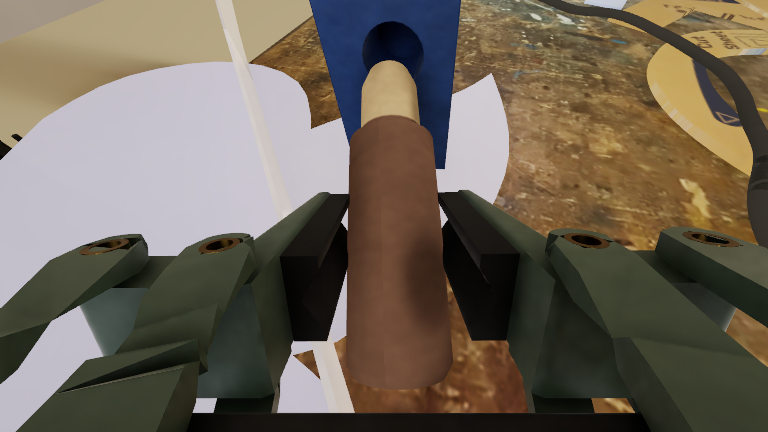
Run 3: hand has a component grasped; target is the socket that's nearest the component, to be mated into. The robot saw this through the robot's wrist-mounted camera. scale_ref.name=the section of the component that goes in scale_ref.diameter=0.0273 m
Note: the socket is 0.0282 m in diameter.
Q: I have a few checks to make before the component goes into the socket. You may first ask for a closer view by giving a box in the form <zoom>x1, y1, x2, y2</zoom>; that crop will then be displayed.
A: <zoom>150, 0, 530, 380</zoom>
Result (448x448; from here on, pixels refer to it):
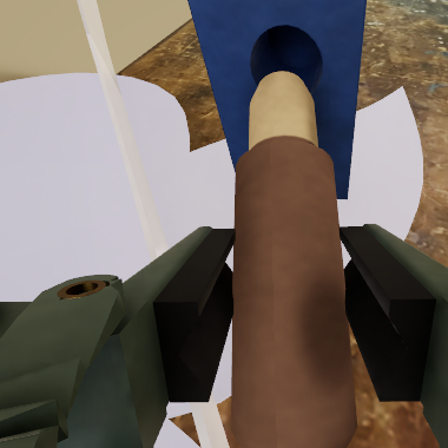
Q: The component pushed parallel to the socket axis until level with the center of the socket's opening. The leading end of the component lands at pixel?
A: (285, 77)
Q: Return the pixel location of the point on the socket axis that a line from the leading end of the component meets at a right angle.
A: (281, 79)
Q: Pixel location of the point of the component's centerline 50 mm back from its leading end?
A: (285, 210)
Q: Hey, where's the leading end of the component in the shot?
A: (281, 88)
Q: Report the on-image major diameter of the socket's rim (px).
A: 80 px
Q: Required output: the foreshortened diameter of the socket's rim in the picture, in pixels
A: 72 px
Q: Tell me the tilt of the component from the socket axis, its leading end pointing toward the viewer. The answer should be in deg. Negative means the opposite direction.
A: 14
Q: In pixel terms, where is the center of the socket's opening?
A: (285, 68)
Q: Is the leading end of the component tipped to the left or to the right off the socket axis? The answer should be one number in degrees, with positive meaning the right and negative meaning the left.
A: -18
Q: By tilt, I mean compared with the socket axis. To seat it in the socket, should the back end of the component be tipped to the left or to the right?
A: left
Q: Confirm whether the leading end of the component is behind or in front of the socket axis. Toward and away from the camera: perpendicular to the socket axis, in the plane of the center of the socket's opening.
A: Behind
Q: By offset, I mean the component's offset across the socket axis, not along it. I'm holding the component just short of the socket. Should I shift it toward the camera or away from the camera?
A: I should shift it toward the camera.
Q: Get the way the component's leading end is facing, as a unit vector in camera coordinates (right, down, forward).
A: [-0.03, -0.96, 0.27]
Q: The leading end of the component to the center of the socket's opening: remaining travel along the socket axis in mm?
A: 9 mm
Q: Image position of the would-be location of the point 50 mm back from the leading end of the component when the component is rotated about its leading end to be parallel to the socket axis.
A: (248, 176)
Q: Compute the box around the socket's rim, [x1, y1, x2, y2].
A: [250, 24, 322, 103]
